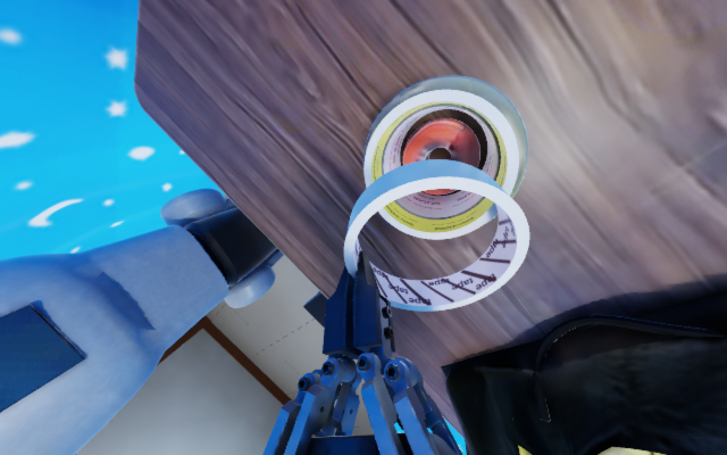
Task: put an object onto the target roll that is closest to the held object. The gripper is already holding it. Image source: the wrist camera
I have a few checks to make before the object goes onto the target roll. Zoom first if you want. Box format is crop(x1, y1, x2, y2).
crop(240, 60, 570, 390)
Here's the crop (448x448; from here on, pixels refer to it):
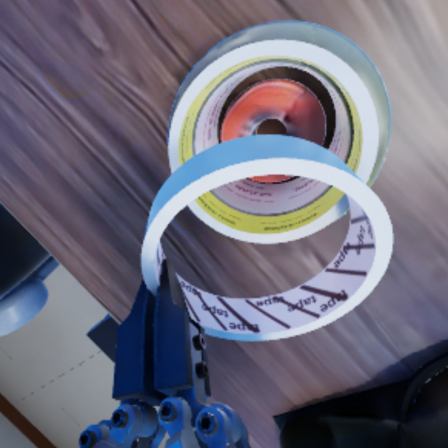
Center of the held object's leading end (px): [250, 237]
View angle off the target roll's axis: 13°
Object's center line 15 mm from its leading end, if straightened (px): [245, 253]
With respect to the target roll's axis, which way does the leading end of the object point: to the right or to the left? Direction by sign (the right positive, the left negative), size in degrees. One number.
-19
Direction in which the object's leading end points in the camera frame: [0.07, -0.59, 0.81]
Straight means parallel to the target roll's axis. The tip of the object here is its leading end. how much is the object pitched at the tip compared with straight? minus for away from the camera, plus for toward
+6°
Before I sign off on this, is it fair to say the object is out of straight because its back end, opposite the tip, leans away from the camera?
Yes
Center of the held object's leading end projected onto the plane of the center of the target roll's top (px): [256, 218]
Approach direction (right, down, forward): [0.37, -0.42, 0.83]
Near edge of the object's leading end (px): [294, 136]
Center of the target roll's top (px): [260, 155]
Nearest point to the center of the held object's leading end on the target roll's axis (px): [254, 167]
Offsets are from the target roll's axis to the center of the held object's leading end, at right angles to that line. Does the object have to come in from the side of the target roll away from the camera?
Yes
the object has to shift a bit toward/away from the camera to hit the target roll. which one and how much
toward, 31.6 mm
